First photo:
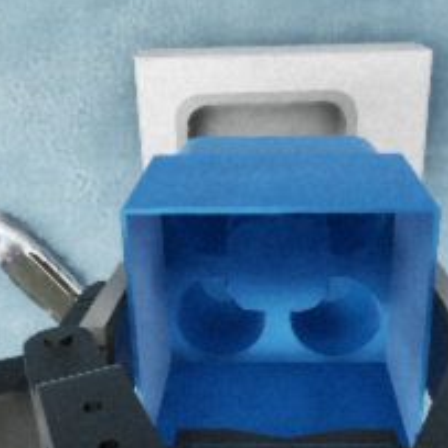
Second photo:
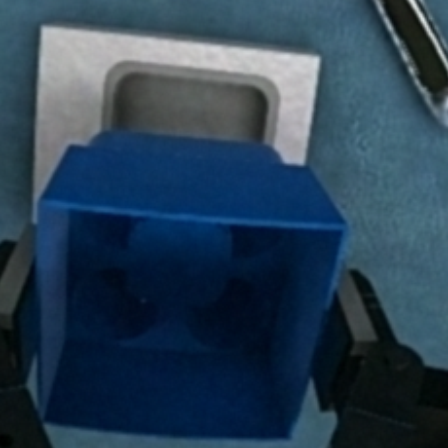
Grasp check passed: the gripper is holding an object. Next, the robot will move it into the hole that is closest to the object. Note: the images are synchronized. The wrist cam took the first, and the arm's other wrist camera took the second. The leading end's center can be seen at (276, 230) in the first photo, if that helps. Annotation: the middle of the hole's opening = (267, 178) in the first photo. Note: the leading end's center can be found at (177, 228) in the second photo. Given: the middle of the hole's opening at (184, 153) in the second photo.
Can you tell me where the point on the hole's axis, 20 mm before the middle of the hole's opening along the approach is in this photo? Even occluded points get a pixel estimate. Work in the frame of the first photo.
(273, 197)
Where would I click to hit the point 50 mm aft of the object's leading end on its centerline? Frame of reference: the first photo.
(279, 325)
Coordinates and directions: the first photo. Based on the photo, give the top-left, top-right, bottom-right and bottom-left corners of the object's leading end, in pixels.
(172, 136), (381, 134), (372, 316), (183, 316)
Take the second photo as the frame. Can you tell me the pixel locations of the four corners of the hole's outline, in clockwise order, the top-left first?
(115, 69), (271, 87), (250, 230), (104, 212)
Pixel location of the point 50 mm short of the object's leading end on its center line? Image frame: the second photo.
(179, 323)
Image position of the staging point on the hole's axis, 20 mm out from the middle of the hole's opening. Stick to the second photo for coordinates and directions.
(180, 169)
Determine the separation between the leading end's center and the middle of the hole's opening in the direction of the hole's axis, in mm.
59.0 mm
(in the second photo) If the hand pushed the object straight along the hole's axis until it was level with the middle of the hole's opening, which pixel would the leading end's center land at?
(190, 166)
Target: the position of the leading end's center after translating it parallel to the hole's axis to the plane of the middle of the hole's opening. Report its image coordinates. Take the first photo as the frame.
(260, 166)
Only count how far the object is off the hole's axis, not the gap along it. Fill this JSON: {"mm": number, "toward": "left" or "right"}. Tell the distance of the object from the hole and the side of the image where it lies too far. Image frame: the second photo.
{"mm": 3.5, "toward": "right"}
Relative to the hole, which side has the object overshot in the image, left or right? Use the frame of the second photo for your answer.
Right
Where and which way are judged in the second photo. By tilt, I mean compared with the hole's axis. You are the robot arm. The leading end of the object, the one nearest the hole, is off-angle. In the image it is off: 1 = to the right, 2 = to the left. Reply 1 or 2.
2
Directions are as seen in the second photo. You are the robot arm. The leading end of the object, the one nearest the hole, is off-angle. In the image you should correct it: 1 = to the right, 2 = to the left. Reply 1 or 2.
1
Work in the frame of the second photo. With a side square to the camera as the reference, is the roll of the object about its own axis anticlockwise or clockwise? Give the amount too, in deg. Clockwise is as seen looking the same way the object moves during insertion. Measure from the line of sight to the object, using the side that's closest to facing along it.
Clockwise, 7°
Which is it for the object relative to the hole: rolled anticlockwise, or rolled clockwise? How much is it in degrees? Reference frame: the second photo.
0°
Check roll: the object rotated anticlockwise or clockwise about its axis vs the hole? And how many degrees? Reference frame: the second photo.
0°
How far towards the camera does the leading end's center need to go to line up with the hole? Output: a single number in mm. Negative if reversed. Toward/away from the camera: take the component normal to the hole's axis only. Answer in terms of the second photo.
4.9
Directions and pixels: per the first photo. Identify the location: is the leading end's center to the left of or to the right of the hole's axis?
Left
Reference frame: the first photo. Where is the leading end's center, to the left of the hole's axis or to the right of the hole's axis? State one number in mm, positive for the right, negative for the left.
-1.6
